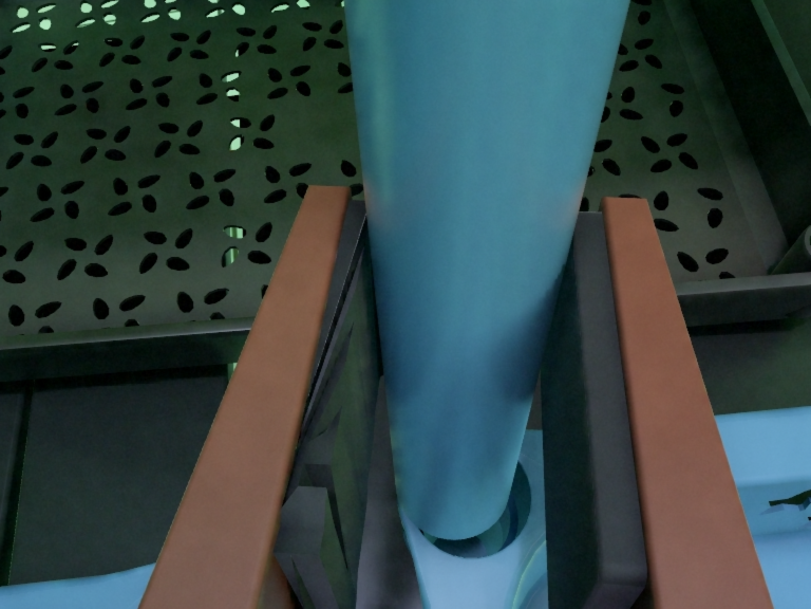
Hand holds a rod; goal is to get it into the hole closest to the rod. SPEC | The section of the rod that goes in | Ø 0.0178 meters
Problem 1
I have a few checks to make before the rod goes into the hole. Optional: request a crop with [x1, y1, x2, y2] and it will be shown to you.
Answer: [250, 159, 700, 609]
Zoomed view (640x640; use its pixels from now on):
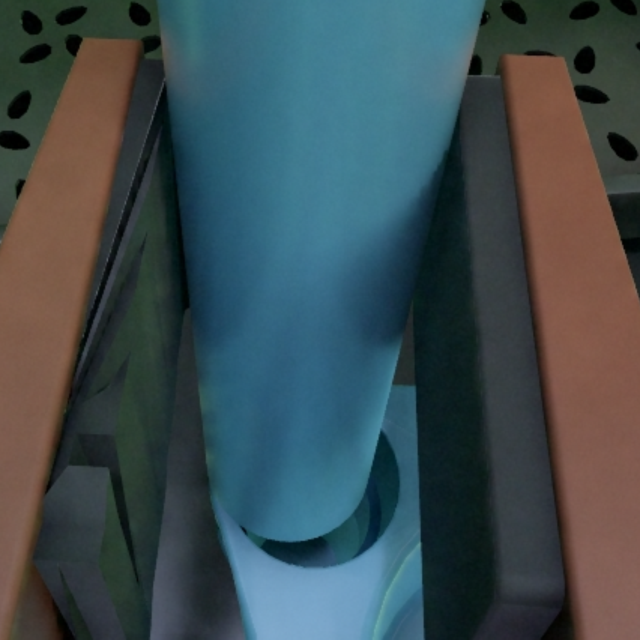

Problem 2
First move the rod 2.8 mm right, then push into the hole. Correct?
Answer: No. Tilt the rod's rear end 12° down in the image, pivoting on its leading end. Then make that move, and slide it straight in.
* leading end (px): (287, 468)
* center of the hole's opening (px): (311, 476)
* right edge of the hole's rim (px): (398, 475)
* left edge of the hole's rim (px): (225, 476)
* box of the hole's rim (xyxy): [225, 392, 398, 566]
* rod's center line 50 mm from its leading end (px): (307, 152)
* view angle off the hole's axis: 14°
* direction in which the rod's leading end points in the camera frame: [0.02, 0.65, 0.76]

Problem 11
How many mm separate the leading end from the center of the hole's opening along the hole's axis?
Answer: Hard to tell from nearly end-on: about 0 to 6 mm. A look from the side would settle it.
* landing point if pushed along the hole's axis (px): (286, 474)
